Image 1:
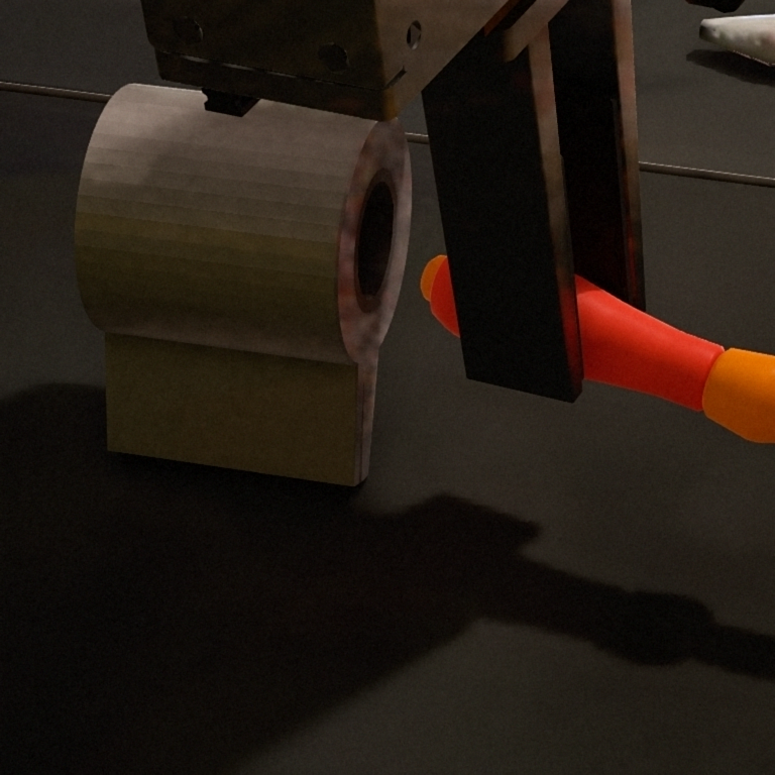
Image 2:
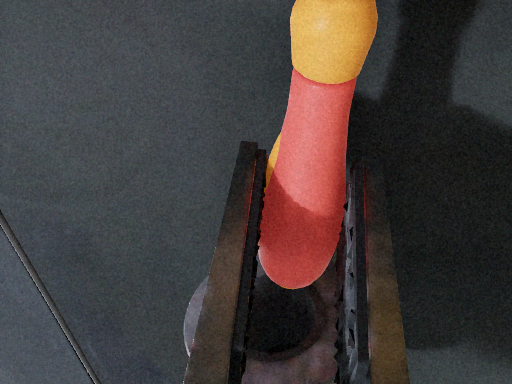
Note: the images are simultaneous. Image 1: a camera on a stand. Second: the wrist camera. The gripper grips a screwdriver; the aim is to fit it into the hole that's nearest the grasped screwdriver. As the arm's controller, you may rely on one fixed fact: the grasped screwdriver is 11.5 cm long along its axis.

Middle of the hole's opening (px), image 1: (376, 239)
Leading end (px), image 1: (425, 273)
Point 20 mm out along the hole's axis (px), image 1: (472, 251)
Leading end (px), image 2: (289, 281)
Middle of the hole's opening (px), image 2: (272, 315)
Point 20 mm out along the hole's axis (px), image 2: (263, 269)
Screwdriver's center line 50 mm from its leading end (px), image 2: (316, 123)
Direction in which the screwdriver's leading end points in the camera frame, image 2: [-0.08, 0.78, 0.62]
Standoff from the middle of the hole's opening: 11.7 mm
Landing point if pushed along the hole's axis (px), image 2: (293, 307)
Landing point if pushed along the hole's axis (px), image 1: (368, 266)
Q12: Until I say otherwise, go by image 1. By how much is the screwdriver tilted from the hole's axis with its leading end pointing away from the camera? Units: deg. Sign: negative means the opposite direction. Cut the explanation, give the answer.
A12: +6
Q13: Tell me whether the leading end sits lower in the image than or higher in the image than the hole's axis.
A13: Lower
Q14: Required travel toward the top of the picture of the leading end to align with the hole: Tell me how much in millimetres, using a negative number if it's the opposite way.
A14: +5.5
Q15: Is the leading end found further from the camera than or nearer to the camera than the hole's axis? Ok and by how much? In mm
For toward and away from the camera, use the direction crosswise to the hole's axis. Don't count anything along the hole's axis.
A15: Nearer, 2.9 mm
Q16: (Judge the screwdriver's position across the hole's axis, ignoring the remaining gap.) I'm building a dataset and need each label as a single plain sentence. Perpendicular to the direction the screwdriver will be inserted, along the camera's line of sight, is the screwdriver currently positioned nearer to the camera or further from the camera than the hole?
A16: It is positioned nearer to the camera.
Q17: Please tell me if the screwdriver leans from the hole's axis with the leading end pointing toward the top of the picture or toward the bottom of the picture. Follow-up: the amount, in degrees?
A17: Up, 12°
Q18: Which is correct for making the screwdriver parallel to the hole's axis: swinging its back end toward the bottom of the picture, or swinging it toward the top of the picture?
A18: Up
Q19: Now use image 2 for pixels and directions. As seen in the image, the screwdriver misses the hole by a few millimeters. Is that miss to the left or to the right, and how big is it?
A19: To the right, 6.1 mm
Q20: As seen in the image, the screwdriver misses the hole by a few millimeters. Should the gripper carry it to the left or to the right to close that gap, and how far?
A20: To the left, 6.1 mm
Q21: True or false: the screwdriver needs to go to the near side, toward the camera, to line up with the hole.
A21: True
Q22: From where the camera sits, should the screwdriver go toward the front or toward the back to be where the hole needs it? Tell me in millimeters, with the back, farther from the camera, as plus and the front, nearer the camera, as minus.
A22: -1.4 mm
